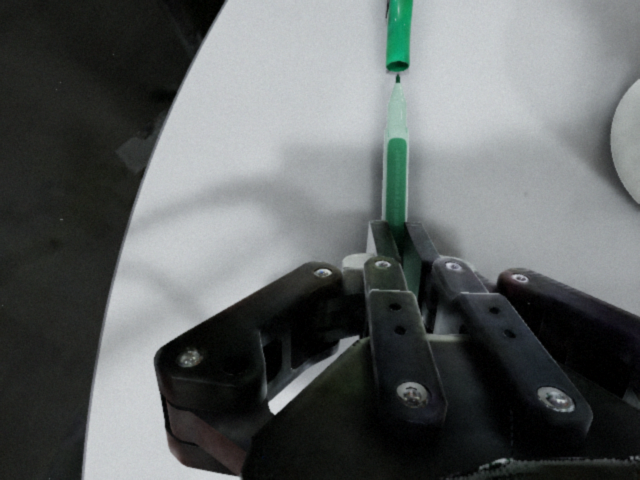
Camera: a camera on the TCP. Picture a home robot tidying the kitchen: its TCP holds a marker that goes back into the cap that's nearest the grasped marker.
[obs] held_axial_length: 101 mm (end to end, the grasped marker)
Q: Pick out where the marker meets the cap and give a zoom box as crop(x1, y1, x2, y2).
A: crop(340, 50, 460, 170)
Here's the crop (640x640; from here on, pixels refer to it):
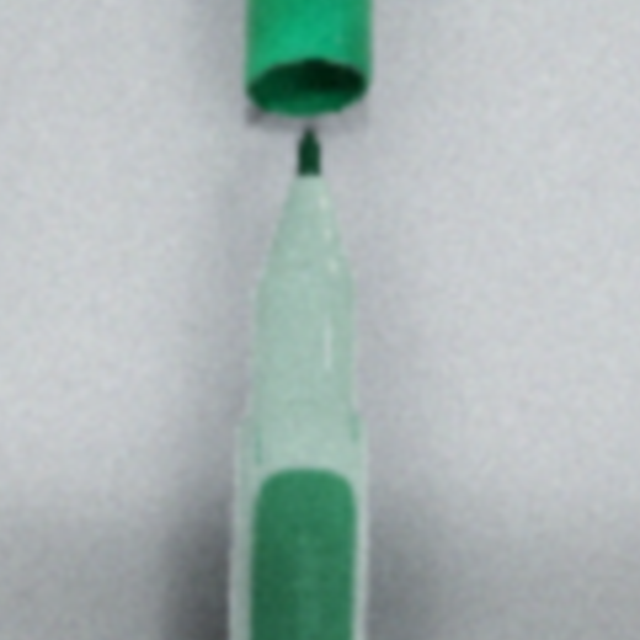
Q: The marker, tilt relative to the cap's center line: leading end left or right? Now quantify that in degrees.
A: Right, 1 degree
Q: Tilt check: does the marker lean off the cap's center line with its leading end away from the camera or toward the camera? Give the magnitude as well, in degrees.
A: Away, 1 degree
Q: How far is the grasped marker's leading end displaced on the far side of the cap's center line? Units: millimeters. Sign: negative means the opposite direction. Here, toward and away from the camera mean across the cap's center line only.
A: -1.9
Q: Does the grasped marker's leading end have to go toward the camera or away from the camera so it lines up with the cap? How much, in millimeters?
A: Away, 1.9 mm
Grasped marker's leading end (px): (309, 122)
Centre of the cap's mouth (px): (307, 87)
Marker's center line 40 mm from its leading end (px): (297, 613)
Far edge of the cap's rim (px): (307, 114)
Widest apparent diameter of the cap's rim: 112 px
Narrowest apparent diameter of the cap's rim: 53 px
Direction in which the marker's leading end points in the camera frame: [0.04, -1.00, 0.08]
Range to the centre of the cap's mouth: 19.7 cm
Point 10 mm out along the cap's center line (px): (305, 208)
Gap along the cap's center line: 3.8 mm
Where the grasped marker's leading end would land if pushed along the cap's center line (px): (310, 76)
